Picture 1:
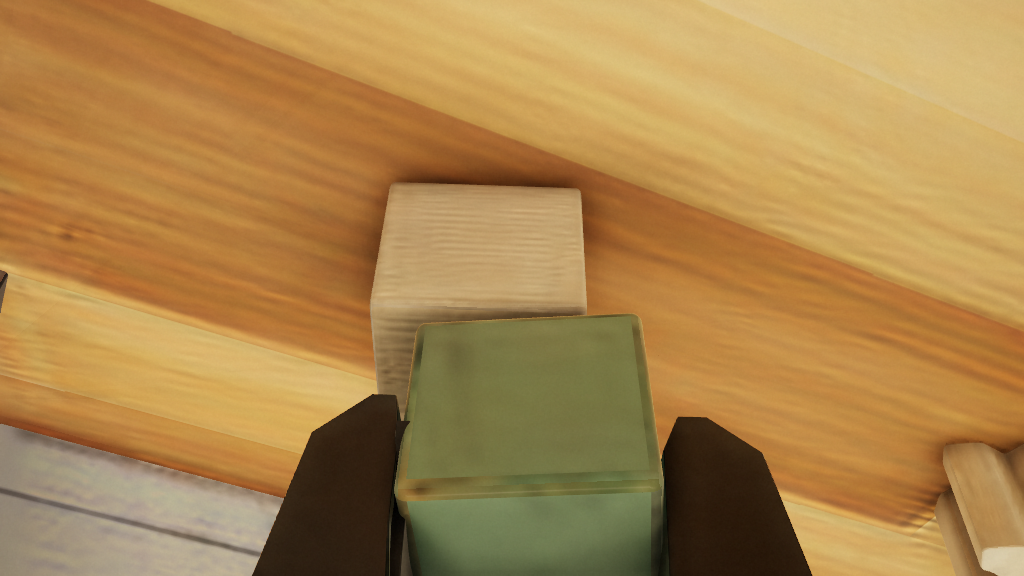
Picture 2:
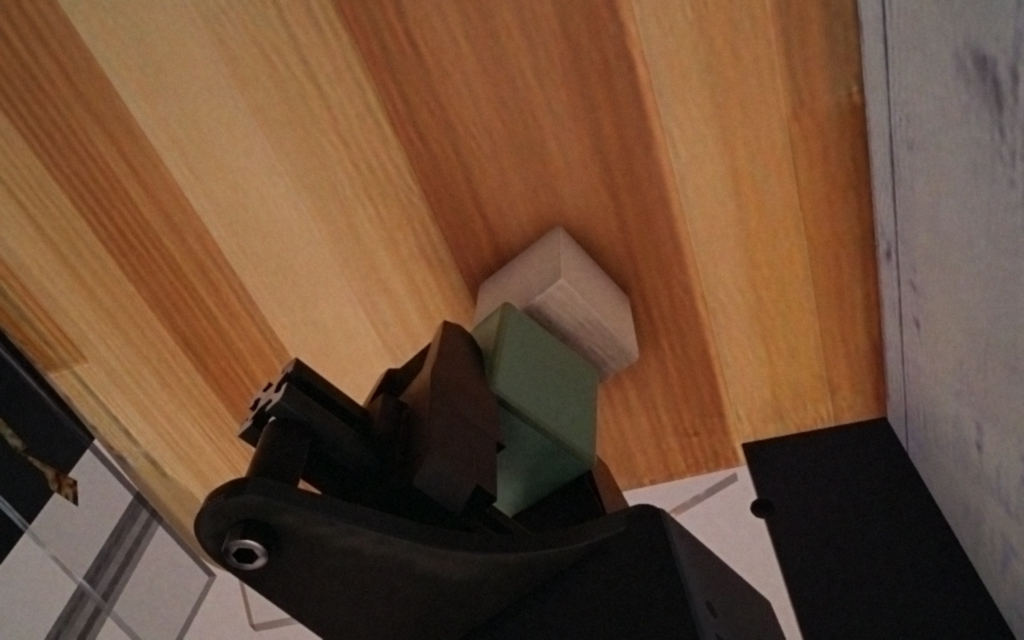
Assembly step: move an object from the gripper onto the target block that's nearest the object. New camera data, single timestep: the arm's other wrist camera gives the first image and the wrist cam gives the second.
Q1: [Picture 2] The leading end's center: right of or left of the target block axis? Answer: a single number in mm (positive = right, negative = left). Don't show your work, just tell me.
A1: -10
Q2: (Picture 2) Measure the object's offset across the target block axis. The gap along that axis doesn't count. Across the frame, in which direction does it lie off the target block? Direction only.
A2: left
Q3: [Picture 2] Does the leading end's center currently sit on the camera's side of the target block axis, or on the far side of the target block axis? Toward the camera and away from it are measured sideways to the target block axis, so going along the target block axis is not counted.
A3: Camera's side
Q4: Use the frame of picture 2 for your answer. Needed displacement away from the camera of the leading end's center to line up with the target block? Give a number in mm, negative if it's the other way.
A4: 2
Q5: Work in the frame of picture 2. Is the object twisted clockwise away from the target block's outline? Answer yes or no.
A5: No
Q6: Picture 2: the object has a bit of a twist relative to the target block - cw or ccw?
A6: ccw
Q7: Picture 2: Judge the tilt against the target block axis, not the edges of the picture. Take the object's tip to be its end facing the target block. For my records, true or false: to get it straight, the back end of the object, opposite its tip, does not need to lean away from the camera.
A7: True
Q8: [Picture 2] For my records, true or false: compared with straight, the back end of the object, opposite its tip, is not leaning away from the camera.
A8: False
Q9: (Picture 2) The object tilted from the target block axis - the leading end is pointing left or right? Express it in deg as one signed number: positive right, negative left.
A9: 4
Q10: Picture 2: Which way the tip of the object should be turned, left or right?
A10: It should be turned to the left.
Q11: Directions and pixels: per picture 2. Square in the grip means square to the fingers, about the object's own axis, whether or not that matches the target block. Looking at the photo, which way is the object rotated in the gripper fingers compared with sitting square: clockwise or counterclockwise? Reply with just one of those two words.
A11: counterclockwise
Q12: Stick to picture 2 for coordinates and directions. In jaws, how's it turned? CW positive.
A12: -6°
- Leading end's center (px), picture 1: (535, 398)
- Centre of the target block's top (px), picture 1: (477, 380)
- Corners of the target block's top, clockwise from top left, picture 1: (367, 305), (589, 312), (573, 446), (380, 440)
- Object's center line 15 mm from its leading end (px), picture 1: (534, 481)
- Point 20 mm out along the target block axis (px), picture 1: (471, 493)
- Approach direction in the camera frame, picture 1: [0.02, -0.68, 0.73]
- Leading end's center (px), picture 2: (511, 368)
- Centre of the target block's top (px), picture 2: (555, 353)
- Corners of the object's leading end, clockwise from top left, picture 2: (424, 367), (506, 296), (601, 370), (515, 430)
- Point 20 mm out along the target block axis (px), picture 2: (555, 407)
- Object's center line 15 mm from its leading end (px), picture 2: (503, 415)
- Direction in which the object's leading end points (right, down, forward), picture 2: [0.11, -0.62, 0.78]
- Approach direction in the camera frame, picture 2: [0.04, -0.56, 0.83]
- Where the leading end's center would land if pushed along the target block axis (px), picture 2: (512, 346)
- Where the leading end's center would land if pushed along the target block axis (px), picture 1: (535, 352)
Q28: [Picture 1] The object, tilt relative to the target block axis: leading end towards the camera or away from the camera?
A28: Away
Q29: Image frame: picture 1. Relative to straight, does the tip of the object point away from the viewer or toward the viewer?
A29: away
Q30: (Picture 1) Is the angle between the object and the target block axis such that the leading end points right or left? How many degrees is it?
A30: 0°
